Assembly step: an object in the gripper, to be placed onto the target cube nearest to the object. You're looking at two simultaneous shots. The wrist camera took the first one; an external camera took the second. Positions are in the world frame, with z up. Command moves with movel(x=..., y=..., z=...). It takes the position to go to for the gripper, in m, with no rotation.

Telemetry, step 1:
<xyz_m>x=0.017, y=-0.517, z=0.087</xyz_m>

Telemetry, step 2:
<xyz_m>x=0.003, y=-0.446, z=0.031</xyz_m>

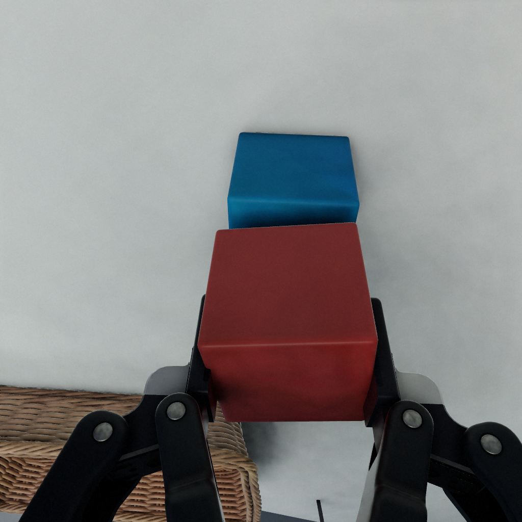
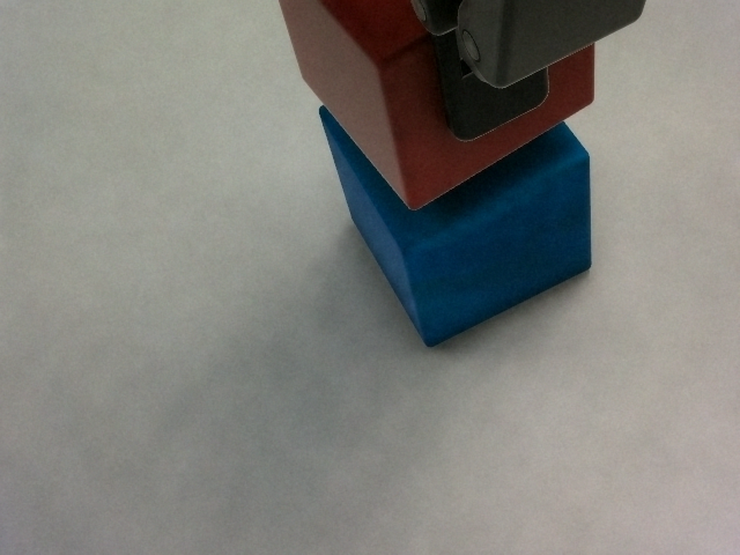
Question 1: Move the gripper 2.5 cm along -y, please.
movel(x=0.003, y=-0.471, z=0.031)
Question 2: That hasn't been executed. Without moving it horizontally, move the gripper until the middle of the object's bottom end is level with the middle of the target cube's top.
movel(x=0.003, y=-0.446, z=0.017)
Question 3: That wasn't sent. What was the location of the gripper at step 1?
x=0.017, y=-0.517, z=0.087
